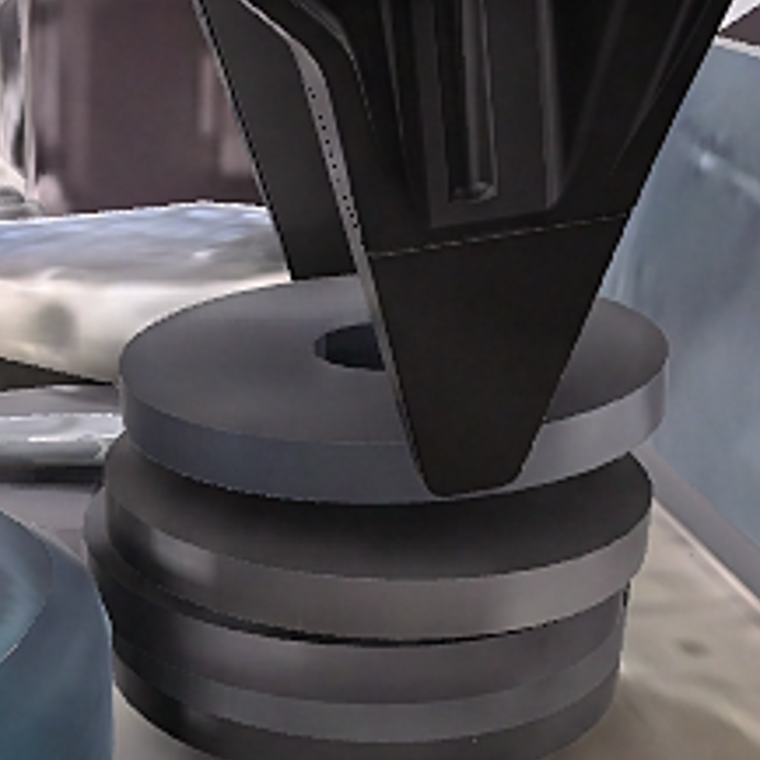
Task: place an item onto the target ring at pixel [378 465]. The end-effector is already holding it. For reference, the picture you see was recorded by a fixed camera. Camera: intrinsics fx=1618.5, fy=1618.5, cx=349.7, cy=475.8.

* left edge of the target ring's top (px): (105, 450)
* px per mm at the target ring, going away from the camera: 2.6
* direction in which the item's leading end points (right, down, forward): [0.04, 0.92, 0.38]
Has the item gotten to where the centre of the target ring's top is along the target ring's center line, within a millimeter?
no
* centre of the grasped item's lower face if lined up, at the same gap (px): (381, 410)
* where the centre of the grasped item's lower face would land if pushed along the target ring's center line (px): (389, 450)
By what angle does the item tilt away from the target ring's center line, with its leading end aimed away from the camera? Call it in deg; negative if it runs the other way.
+1
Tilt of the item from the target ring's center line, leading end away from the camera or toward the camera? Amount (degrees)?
away, 1°
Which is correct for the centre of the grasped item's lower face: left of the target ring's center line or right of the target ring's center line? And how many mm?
right, 1 mm
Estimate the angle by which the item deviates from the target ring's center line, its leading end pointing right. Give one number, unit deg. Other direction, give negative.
+5
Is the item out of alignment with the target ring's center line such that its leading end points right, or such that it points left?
right
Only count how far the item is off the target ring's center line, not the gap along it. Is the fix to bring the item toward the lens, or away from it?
Toward the lens, 6 mm.
